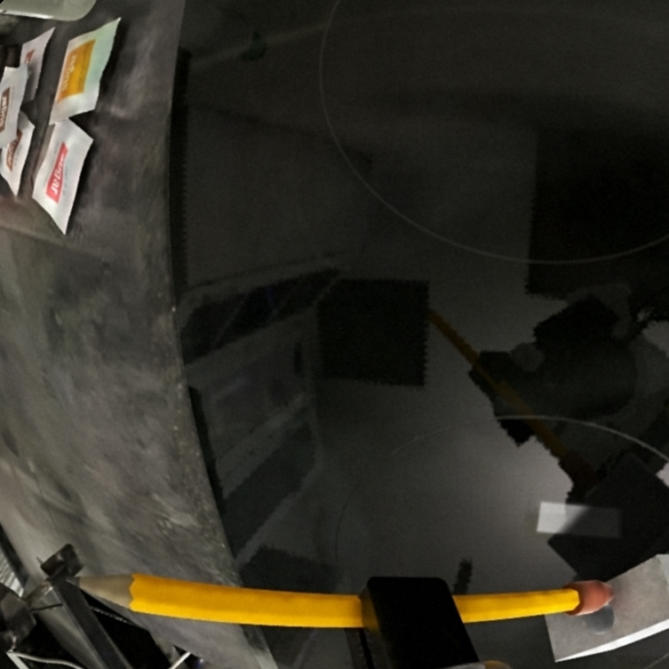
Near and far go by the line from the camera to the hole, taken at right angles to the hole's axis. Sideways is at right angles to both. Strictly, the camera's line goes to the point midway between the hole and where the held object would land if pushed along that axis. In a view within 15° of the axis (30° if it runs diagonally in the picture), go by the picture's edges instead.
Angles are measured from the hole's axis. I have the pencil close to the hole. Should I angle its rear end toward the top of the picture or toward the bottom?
Top

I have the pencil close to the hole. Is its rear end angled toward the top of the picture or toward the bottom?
Bottom

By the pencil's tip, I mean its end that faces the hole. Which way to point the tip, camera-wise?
Toward the camera.

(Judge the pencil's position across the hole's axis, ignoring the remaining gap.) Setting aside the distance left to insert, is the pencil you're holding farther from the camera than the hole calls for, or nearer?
Nearer

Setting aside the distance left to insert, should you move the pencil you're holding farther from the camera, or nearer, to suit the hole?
Farther

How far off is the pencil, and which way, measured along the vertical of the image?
9 mm toward the top

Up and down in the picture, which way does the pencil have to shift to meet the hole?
Down

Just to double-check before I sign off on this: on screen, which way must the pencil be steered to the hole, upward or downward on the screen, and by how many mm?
Downward, 9 mm
